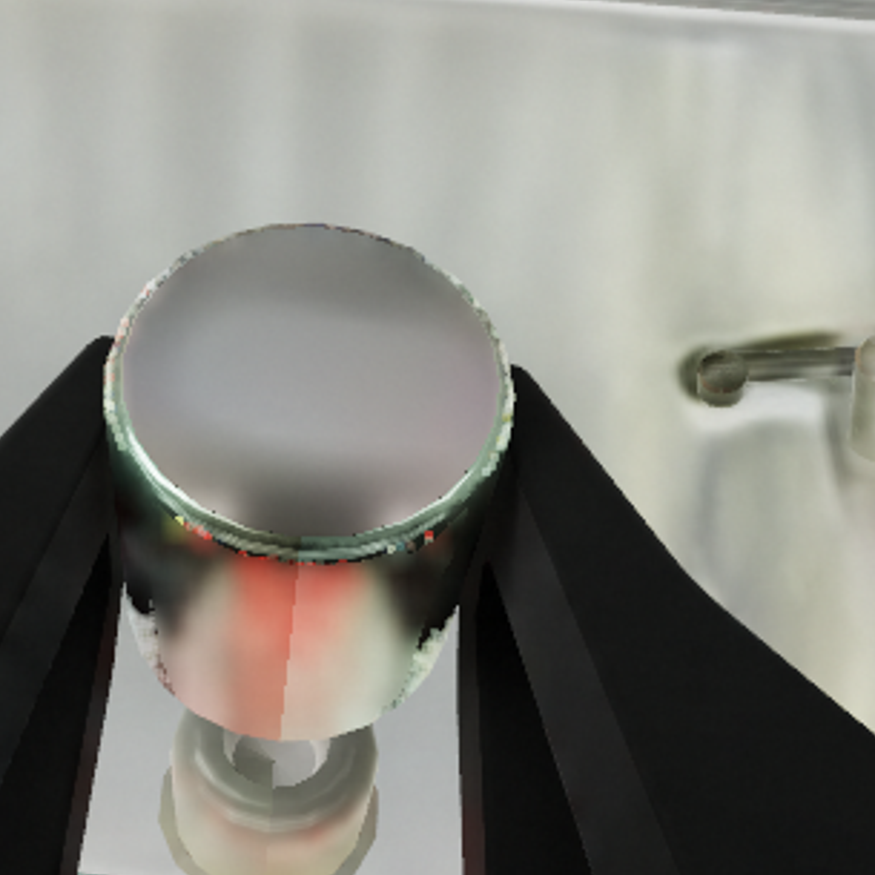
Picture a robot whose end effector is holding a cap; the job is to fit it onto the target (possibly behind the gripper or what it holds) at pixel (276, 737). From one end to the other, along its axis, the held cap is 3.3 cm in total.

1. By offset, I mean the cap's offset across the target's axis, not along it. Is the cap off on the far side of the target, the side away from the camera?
Yes
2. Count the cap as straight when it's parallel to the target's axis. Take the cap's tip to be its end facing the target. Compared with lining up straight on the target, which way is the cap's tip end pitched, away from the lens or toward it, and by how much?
Toward the lens, 1.7°
